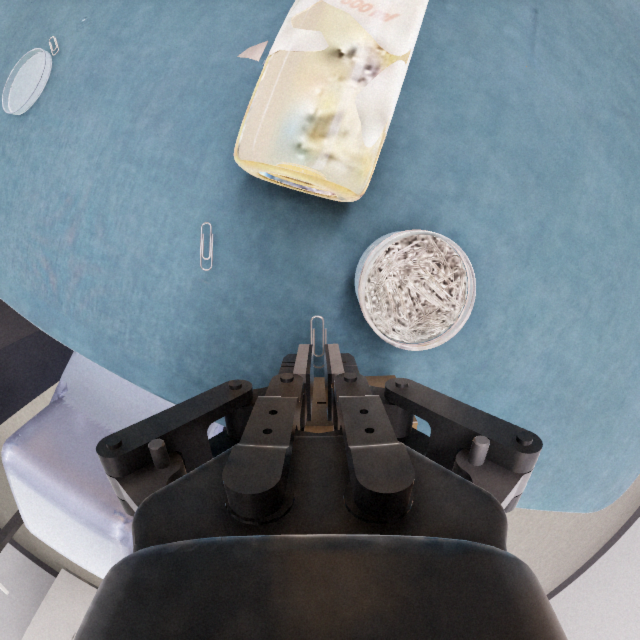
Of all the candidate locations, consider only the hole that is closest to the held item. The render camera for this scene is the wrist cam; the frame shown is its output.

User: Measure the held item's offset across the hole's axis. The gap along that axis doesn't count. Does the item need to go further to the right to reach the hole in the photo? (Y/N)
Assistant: Y

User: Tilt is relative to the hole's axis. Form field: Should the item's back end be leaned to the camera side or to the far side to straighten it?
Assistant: The back end should be leaned 4° to the far side.
